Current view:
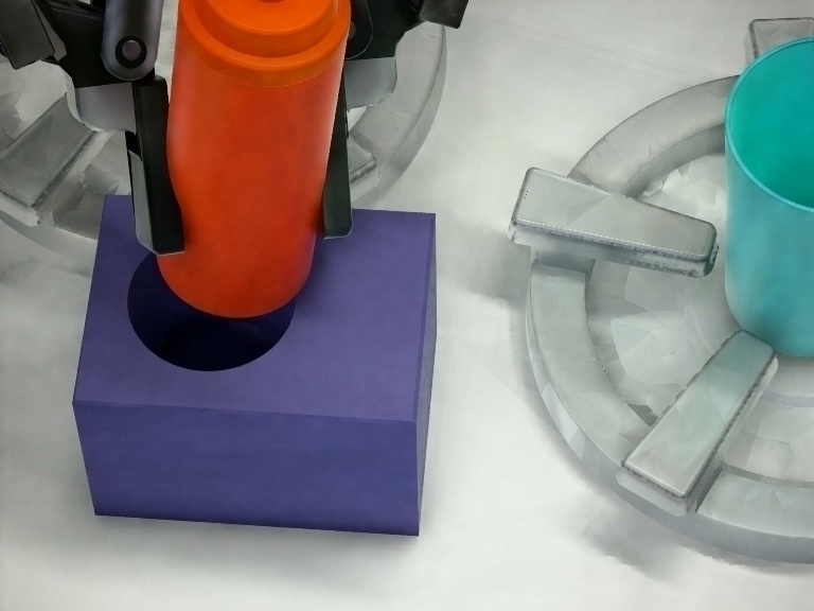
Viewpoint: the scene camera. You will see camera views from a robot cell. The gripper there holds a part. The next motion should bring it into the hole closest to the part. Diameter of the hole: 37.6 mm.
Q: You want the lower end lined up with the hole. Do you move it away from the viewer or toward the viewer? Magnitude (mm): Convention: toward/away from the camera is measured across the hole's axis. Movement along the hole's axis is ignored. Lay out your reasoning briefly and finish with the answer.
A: Lower end at (233, 257), hole at (211, 298)
Gap along the axis ≈ 2.5 mm
Pushed straight in, it lands at (234, 263)
Its miss has a component of 32.3 px away from the viewer
Scale that way ≈ 3.78 px/mm
Offset = 32.3 / 3.78 = 8.5 mm
Answer: Toward, 8.5 mm

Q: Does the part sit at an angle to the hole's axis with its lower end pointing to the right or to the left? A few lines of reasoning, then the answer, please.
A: Lower end at (233, 257)
50 mm back along its center line: (251, 116)
If it were straight, that would be at (219, 126)
The difference has a component of 33.1 px to the right
At about 4.77 px/mm, that's 33.1 / 4.77 = 6.9 mm
Its upper end leans asin(6.9 / 50) = 8° that way, so its lower end points to the left
Answer: Left

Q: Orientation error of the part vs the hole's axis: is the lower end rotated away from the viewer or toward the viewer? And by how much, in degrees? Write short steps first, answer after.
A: Lower end at (233, 257)
50 mm back along its center line: (251, 116)
If it were straight, that would be at (219, 126)
The difference has a component of 8.1 px away from the viewer
At about 3.89 px/mm, that's 8.1 / 3.89 = 2.1 mm
Its upper end leans asin(2.1 / 50) = 2° that way, so its lower end points toward the viewer
Answer: Toward, 2 degrees
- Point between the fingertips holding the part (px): (245, 240)
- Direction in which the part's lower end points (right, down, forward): [-0.12, 0.58, 0.81]
